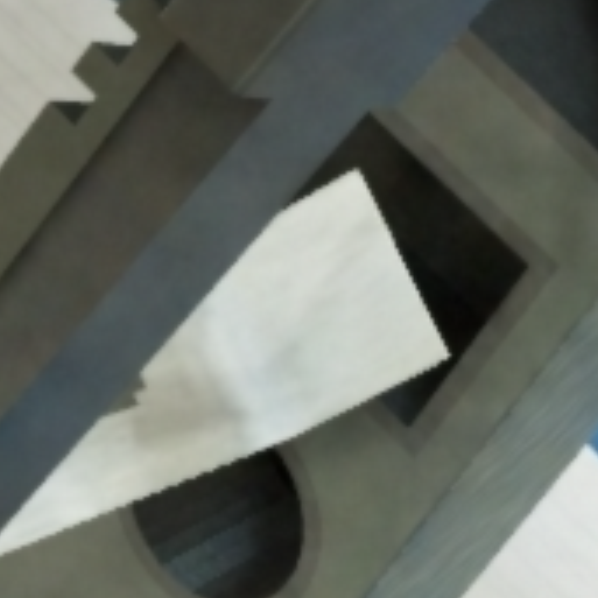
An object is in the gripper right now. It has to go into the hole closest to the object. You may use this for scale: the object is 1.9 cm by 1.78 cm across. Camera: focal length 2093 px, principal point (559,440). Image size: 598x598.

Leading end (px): (329,303)
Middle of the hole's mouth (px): (379,264)
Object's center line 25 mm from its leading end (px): (179,348)
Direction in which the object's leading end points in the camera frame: [0.39, -0.21, 0.90]
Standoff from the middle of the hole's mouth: 0.0066 m
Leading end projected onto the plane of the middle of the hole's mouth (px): (368,287)
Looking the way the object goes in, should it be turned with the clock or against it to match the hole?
Against it
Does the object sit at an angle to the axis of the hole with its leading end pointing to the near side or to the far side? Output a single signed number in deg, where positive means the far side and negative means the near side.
7
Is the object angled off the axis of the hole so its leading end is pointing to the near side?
No
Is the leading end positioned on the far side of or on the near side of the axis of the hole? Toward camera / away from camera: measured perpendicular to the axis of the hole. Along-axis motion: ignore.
Far side
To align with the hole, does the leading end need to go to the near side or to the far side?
Near side
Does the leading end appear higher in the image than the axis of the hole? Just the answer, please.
No
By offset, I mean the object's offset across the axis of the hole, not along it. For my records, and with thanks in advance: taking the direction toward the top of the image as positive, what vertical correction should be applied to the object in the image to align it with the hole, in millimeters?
+1.5 mm
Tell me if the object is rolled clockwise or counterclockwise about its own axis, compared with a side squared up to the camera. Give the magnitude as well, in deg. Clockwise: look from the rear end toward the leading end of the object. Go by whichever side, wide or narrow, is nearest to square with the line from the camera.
Counterclockwise, 10°
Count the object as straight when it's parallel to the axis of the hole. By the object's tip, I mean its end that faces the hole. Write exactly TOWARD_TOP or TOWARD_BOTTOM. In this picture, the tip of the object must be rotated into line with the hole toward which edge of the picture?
TOWARD_TOP
